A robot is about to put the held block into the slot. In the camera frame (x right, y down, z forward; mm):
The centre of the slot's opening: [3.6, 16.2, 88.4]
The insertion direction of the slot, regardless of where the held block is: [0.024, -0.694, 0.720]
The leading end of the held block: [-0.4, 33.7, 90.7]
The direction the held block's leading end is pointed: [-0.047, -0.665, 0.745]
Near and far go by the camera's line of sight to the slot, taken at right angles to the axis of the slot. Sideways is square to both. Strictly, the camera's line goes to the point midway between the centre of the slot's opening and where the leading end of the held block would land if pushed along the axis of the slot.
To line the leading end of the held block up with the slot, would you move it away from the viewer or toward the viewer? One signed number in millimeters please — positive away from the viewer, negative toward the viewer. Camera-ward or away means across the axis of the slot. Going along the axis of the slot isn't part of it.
-14.1
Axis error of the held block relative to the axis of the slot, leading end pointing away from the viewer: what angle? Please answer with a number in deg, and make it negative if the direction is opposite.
2
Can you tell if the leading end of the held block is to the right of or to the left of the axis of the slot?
Left
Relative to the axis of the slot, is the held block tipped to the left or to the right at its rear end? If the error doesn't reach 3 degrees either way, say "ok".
Right
